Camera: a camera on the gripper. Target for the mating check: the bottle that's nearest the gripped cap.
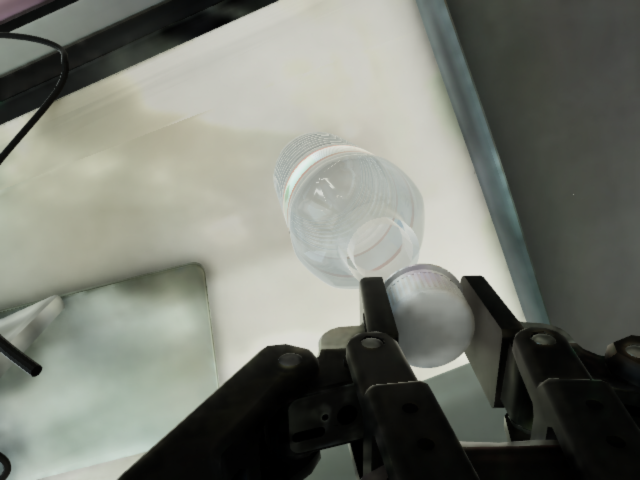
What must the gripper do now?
Swing the gripped cap's tail end 7° right and 4° up in the image, pivoting on its leading end. Move the gripped cap 3.1 mm left and 6.4 mm up in the image. Then slide it straight on.
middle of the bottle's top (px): (383, 253)
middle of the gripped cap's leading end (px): (419, 304)
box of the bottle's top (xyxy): [353, 223, 413, 282]
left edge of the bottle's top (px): (352, 254)
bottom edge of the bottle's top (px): (382, 282)
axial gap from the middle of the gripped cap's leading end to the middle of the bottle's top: 33.5 mm
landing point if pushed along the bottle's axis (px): (391, 269)
